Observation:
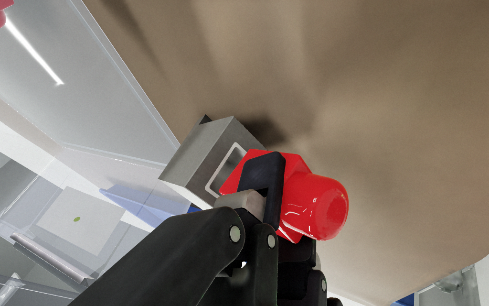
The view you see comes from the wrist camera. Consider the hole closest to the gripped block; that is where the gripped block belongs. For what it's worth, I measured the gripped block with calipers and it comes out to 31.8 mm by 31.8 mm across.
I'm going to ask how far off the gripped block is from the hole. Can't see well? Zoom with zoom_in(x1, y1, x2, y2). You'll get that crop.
zoom_in(160, 30, 400, 270)
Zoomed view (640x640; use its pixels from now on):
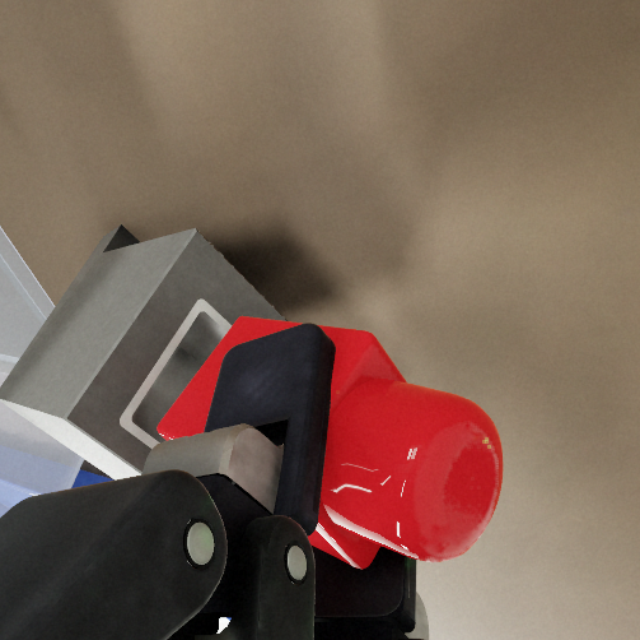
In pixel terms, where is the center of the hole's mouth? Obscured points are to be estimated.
(212, 400)
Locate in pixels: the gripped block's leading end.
(240, 412)
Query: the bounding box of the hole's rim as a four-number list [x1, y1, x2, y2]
[129, 308, 282, 490]
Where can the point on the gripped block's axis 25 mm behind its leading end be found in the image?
(320, 438)
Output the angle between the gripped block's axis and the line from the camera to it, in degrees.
40
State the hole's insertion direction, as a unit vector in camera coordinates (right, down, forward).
[-0.56, 0.01, 0.83]
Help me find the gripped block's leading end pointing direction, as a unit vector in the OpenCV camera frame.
[-0.60, -0.09, 0.80]
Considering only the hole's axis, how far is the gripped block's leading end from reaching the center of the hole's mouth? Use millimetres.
17.7 mm
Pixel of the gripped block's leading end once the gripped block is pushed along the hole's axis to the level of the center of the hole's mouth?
(198, 405)
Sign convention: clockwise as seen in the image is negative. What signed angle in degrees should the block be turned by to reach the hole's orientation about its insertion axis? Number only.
4
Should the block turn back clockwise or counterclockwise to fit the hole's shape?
counterclockwise
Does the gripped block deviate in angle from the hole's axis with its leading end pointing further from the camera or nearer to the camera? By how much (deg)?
4 degrees nearer
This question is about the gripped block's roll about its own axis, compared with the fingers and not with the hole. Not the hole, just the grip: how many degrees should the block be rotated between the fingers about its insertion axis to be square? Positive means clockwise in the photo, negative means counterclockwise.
-2°
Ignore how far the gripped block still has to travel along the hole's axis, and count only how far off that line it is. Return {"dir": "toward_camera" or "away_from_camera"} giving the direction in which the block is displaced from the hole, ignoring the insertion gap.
{"dir": "toward_camera"}
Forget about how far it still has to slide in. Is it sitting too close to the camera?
Yes
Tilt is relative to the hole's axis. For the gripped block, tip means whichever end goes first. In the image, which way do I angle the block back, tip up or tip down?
Tip down
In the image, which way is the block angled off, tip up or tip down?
Tip up
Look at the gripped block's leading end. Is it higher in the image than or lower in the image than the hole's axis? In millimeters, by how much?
1.8 mm lower
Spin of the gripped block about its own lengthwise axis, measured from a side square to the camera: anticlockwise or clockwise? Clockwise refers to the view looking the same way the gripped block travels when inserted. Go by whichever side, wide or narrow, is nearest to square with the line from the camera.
clockwise
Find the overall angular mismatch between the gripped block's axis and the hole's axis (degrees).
6
